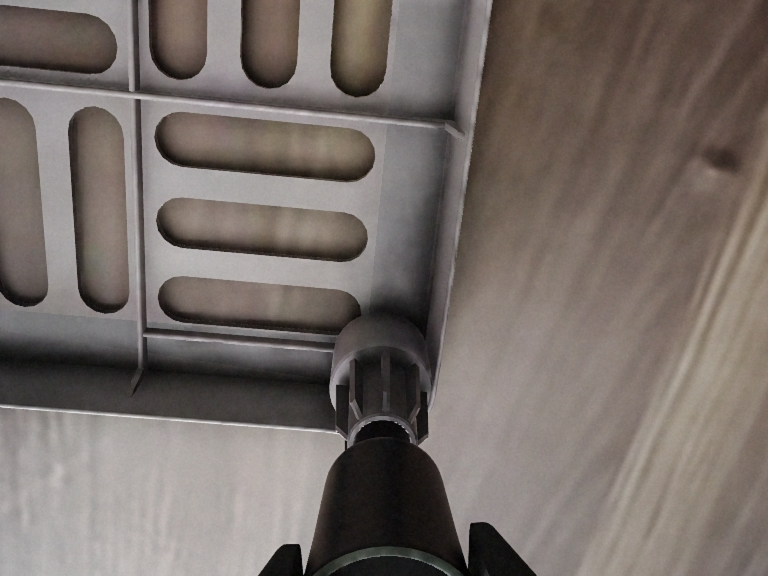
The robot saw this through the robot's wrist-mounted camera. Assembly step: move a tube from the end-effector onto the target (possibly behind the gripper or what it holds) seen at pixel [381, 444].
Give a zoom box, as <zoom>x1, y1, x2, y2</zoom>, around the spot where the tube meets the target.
<zoom>250, 316, 510, 576</zoom>
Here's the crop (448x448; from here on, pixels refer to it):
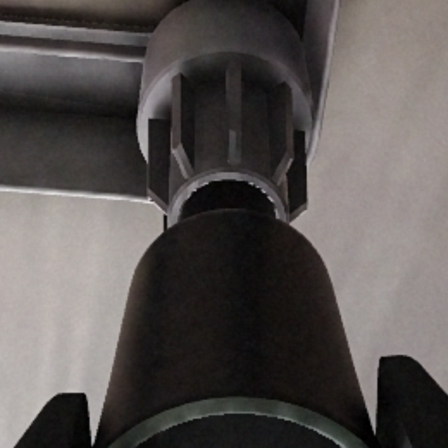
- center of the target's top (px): (227, 222)
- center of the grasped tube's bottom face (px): (230, 296)
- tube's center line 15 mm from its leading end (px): (232, 373)
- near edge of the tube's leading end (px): (228, 202)
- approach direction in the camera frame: [-0.02, -0.35, 0.93]
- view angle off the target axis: 34°
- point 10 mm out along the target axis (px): (228, 274)
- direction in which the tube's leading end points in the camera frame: [-0.01, -0.22, 0.98]
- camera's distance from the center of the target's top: 14.1 cm
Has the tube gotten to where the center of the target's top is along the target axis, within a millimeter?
no
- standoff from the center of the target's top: 8 mm
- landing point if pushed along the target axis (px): (229, 253)
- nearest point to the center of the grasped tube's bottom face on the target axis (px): (228, 264)
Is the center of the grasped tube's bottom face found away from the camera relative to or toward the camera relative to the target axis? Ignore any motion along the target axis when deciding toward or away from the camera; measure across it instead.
away
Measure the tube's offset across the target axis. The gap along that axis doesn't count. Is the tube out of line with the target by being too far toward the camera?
No
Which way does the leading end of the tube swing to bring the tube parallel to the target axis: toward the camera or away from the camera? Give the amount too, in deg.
8° toward
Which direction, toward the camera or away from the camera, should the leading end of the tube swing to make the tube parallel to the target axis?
toward
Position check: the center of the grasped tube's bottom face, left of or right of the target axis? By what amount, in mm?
0 mm
